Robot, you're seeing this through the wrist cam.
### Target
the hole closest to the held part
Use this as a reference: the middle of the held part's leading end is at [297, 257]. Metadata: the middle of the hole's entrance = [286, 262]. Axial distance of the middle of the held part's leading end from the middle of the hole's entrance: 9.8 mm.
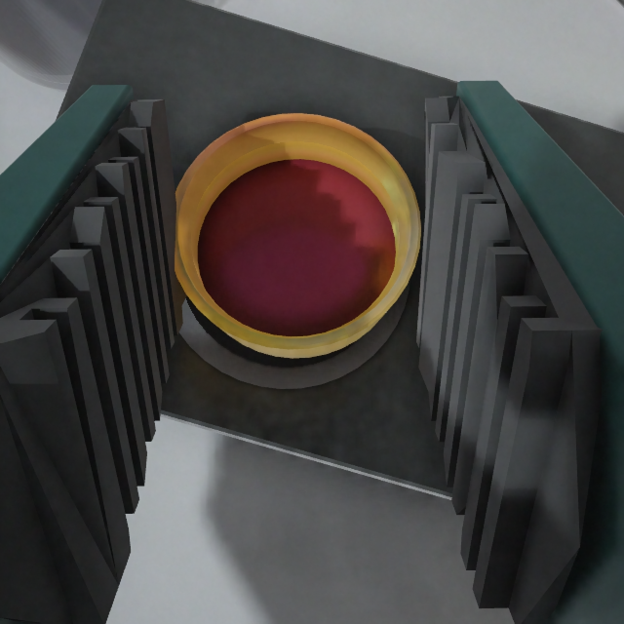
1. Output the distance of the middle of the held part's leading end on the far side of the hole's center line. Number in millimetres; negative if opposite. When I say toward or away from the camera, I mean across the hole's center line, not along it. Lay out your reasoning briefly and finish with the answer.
Leading end at [297, 257], hole at [286, 262]
Gap along the axis ≈ 9.8 mm
Pushed straight in, it lands at [291, 278]
Its miss has a component of 13.9 px toward the camera
Scale that way ≈ 7.31 px/mm
Offset = 13.9 / 7.31 = 1.9 mm
=> -1.9

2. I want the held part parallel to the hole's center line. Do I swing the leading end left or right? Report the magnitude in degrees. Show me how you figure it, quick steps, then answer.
Leading end at [297, 257]
10 mm back along its center line: [294, 225]
If it were straight, that would be at [304, 231]
The difference has a component of 11.1 px left
At about 9.45 px/mm, that's 11.1 / 9.45 = 1.2 mm
Its rear end leans asin(1.2 / 10) = 7° that way, so its leading end points right
=> Left, 7°

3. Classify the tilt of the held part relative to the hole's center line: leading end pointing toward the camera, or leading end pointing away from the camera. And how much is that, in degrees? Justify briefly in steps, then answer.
Leading end at [297, 257]
10 mm back along its center line: [294, 225]
If it were straight, that would be at [304, 231]
The difference has a component of 4.1 px away from the camera
At about 9.0 px/mm, that's 4.1 / 9.0 = 0.5 mm
Its rear end leans asin(0.5 / 10) = 3° that way, so its leading end points toward the camera
=> Toward, 3°
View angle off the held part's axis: 20°
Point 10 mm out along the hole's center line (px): [291, 239]
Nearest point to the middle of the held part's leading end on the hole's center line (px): [291, 240]
